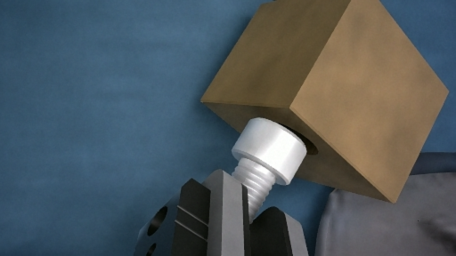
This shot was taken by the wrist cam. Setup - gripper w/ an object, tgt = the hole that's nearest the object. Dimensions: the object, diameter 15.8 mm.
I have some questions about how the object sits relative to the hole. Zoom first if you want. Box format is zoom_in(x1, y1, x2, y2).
zoom_in(180, 40, 360, 220)
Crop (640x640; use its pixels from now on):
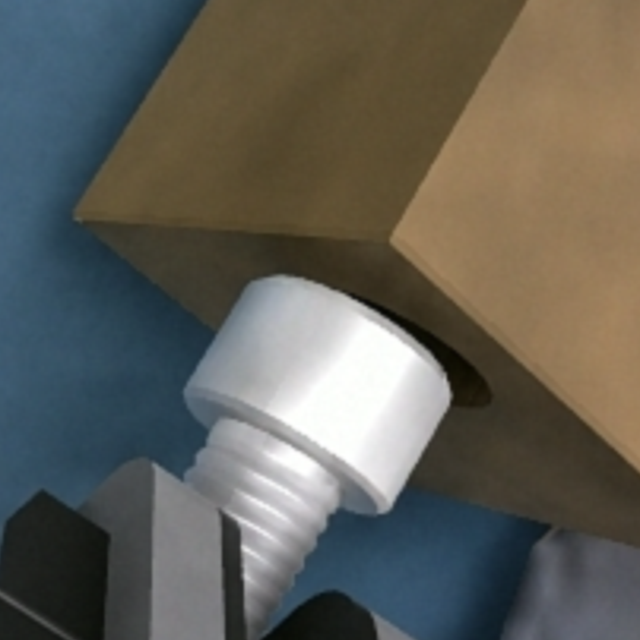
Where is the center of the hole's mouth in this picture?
[389, 347]
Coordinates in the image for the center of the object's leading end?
[354, 333]
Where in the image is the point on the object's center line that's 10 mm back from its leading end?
[281, 457]
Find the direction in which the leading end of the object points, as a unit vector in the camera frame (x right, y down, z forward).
[0.51, -0.83, 0.23]
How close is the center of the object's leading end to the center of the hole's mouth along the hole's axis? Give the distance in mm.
2.9 mm
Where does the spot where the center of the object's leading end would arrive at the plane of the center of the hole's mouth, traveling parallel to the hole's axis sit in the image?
[374, 298]
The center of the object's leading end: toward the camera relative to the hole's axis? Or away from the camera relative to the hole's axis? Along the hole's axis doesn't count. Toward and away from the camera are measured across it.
toward
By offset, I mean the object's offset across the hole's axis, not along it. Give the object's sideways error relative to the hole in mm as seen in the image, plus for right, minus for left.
-2.7 mm
